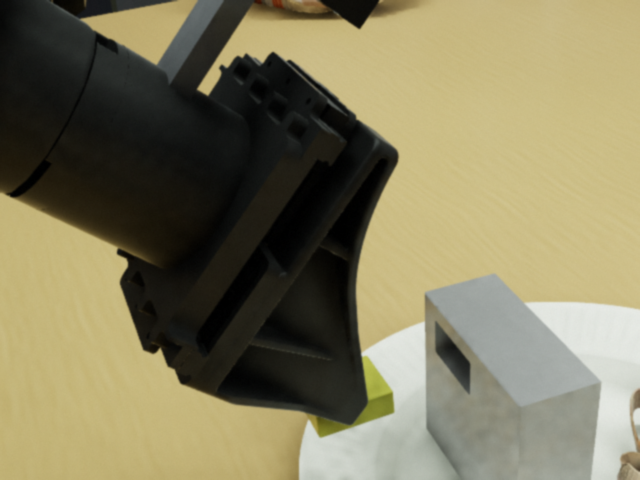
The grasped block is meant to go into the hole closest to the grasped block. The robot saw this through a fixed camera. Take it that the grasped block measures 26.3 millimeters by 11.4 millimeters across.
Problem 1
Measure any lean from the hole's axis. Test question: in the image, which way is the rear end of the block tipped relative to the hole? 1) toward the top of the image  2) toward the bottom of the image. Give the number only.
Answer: 2

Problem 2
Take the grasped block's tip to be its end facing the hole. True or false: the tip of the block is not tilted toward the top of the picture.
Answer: False

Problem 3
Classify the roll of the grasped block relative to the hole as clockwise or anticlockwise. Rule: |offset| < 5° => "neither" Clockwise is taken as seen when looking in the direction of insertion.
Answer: neither

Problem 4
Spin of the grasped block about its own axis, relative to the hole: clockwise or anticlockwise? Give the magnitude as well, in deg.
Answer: anticlockwise, 2°

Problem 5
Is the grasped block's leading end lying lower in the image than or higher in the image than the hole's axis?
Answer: lower

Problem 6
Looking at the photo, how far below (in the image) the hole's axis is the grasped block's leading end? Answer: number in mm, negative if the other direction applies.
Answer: 2

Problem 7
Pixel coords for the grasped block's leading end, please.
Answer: (381, 383)

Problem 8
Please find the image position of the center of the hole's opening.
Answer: (452, 357)

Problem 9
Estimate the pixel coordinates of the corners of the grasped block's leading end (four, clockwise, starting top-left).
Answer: (367, 354), (393, 390), (395, 413), (369, 376)

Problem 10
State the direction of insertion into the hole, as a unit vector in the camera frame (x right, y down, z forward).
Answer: [0.94, -0.23, 0.26]

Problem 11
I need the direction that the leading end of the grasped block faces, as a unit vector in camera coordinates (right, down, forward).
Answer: [0.93, -0.26, 0.25]

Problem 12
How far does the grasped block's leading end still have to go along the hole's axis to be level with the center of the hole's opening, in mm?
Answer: 32 mm

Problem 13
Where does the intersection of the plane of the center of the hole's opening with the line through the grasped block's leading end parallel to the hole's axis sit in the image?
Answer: (453, 362)

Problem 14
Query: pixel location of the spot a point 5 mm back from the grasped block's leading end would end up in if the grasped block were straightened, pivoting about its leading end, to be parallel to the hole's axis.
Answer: (369, 386)
